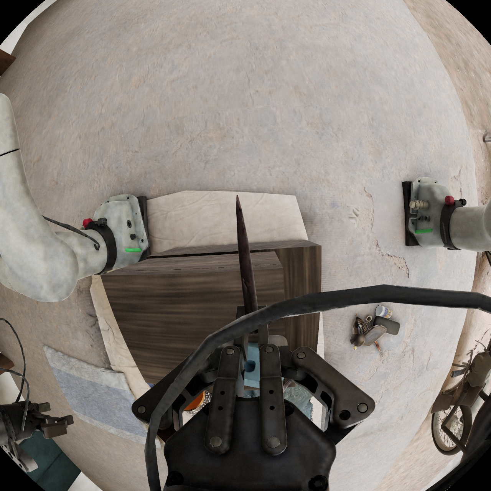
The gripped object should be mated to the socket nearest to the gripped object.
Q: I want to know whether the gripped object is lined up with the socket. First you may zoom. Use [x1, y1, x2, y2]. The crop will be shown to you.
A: [170, 250, 310, 390]
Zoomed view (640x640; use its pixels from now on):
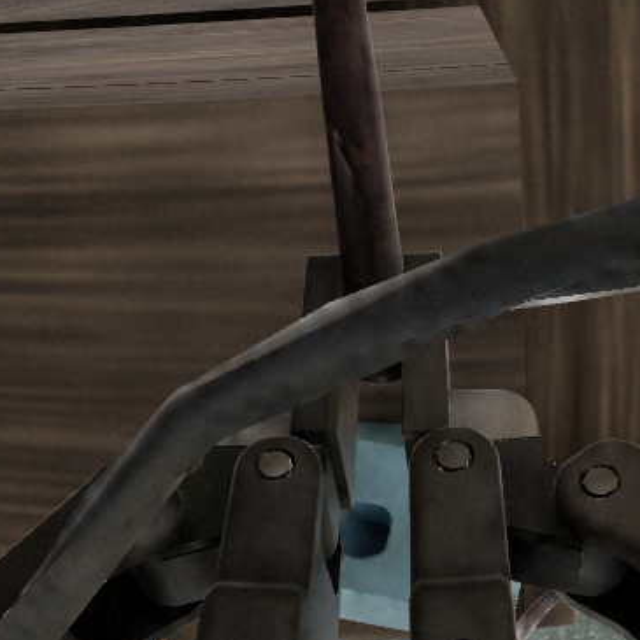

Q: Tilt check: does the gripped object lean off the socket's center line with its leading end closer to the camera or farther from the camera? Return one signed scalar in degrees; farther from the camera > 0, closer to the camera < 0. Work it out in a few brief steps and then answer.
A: If it were straight, the gripped object would be seen about 32° from end-on
It's seen about 42° from end-on
Its tail end leans 42 - 32 = 10° farther from the camera, so its leading end points closer to the camera
Final answer: -10

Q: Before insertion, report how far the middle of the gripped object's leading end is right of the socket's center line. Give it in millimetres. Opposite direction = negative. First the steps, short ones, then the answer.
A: Leading end at (384, 362), socket at (361, 528)
Gap along the axis ≈ 78.2 mm
Pushed straight in, it lands at (404, 529)
Its miss has a component of 42.7 px right
Scale that way ≈ 4.23 px/mm
Offset = 42.7 / 4.23 = 10.1 mm
Final answer: 10.1

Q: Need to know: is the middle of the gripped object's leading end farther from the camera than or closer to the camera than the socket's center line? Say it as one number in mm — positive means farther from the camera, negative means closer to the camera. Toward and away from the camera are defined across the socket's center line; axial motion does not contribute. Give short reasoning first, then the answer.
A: Leading end at (384, 362), socket at (361, 528)
Gap along the axis ≈ 78.2 mm
Pushed straight in, it lands at (404, 529)
Its miss has a component of 7.9 px closer to the camera
Scale that way ≈ 3.71 px/mm
Offset = 7.9 / 3.71 = 2.1 mm
Final answer: -2.1
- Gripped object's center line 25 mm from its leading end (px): (371, 259)
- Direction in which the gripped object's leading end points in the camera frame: [0.11, 0.89, 0.44]
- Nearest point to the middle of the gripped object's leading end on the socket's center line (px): (325, 361)
